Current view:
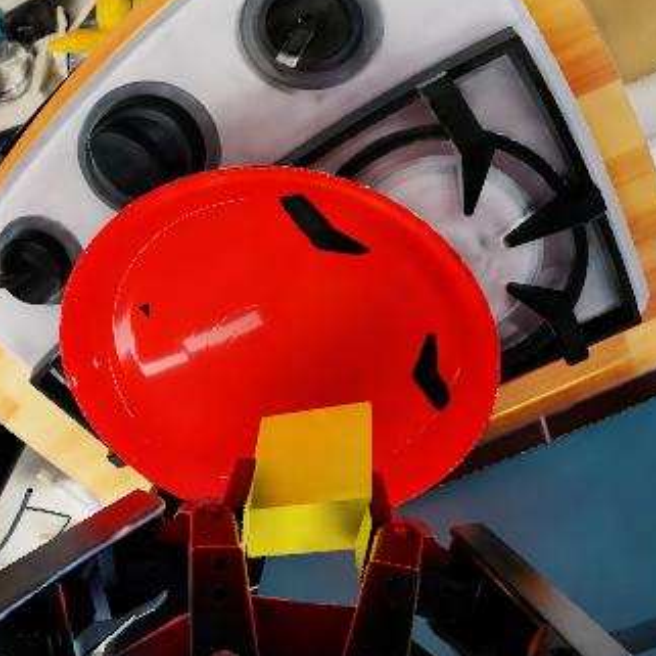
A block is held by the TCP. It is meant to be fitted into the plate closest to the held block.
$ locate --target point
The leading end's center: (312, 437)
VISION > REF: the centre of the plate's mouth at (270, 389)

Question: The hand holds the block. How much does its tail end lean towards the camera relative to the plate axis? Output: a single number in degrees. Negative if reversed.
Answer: -1.9
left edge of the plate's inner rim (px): (65, 360)
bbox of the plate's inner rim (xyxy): [64, 173, 494, 522]
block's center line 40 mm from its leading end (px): (303, 530)
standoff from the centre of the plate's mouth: 2.79 cm
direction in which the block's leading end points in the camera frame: [0.07, -0.76, 0.64]
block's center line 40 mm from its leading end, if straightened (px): (302, 527)
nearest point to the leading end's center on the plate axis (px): (260, 438)
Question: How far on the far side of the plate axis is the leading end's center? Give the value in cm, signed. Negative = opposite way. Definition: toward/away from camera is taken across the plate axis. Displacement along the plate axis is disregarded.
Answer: -0.51
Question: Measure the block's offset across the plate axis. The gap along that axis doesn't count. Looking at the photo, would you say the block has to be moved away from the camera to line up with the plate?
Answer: Yes
